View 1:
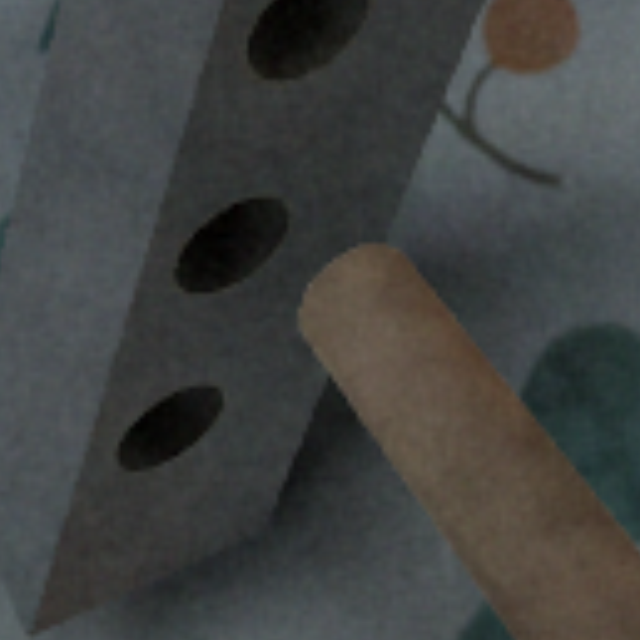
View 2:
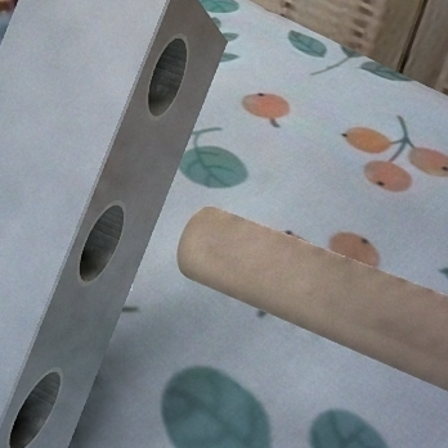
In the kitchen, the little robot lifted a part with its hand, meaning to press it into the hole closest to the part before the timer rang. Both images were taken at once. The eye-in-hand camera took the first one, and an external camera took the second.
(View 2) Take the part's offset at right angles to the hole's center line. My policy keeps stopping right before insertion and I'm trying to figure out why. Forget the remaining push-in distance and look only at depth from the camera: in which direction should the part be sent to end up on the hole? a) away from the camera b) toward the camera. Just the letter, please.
b
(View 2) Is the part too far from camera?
Yes
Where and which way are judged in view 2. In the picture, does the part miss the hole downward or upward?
It misses upward in the picture.
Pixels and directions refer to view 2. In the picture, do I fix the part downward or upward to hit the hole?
Fix it downward in the picture.
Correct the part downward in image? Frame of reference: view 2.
Yes
